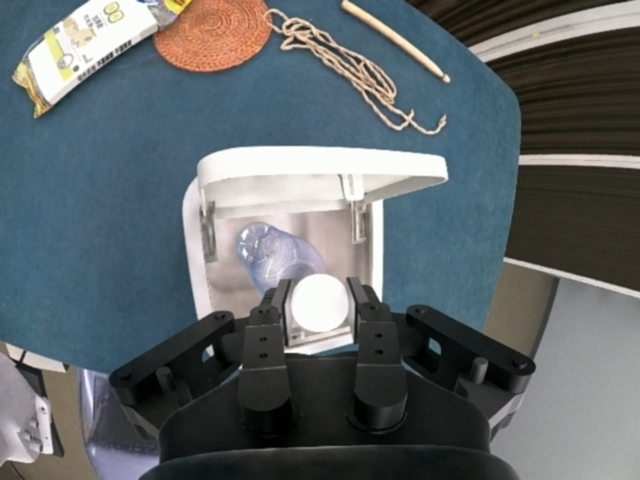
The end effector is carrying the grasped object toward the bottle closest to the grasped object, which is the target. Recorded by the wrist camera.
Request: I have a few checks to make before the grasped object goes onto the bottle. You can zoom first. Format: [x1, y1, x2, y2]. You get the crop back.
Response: [270, 250, 380, 360]
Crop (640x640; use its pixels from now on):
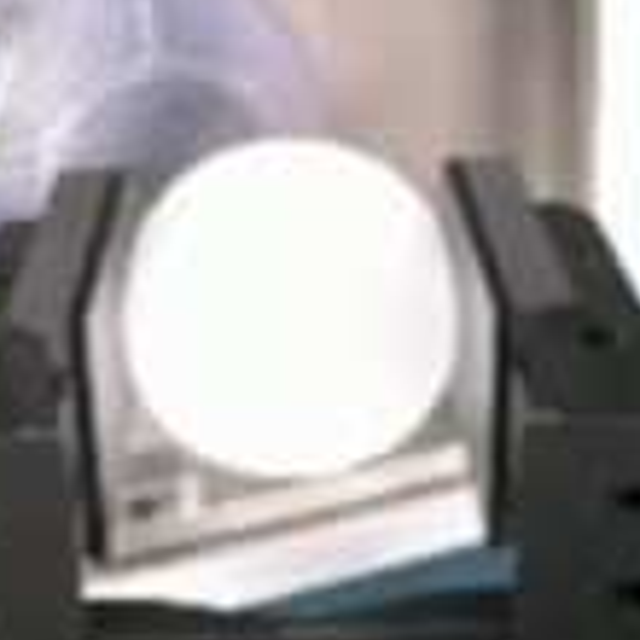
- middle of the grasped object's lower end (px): (289, 289)
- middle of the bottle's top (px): (167, 181)
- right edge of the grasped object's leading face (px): (451, 290)
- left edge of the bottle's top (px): (38, 196)
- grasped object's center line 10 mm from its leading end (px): (291, 334)
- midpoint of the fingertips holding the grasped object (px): (289, 282)
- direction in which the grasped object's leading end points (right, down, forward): [-0.01, -0.21, 0.98]
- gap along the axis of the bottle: 35 mm
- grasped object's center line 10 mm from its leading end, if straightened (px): (332, 327)
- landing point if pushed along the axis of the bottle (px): (171, 185)
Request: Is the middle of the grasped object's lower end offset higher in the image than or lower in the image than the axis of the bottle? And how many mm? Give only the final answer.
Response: 0 mm
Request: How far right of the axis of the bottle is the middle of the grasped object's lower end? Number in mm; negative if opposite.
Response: 1
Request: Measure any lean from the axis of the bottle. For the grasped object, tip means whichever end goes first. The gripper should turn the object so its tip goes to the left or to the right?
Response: So the tip goes to the left.
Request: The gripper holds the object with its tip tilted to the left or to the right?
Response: The tip is tilted to the right.
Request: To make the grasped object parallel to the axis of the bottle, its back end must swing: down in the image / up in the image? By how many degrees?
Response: 2 degrees up
